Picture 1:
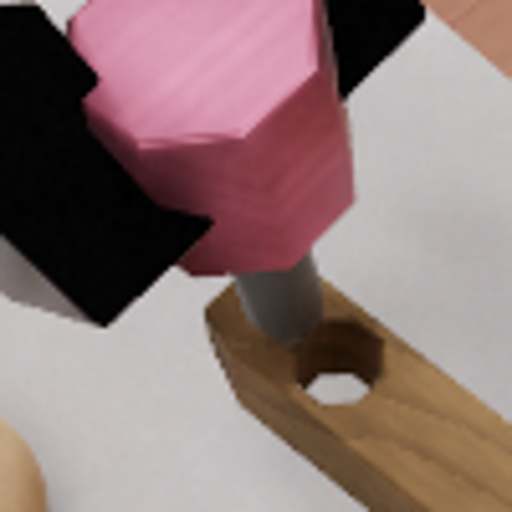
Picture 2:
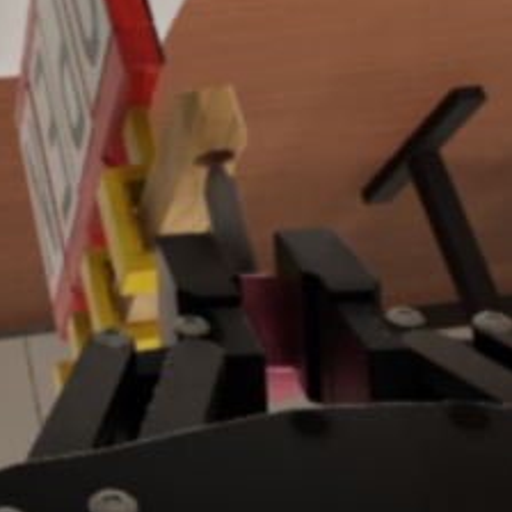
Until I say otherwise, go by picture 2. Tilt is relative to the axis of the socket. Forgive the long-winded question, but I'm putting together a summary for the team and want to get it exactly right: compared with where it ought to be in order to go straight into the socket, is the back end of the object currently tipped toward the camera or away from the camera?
Toward
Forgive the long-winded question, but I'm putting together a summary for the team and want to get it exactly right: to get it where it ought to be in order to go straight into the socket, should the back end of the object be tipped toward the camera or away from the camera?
Away
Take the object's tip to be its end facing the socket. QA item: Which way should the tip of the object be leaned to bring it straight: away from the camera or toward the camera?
The tip should be leaned 8° toward the camera.
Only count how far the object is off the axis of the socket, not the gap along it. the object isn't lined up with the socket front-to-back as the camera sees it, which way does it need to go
back, away from the camera
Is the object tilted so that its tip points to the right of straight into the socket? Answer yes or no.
yes
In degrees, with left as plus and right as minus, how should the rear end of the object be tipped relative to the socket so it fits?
-4°
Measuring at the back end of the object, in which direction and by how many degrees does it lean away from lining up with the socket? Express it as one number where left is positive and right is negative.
+4°
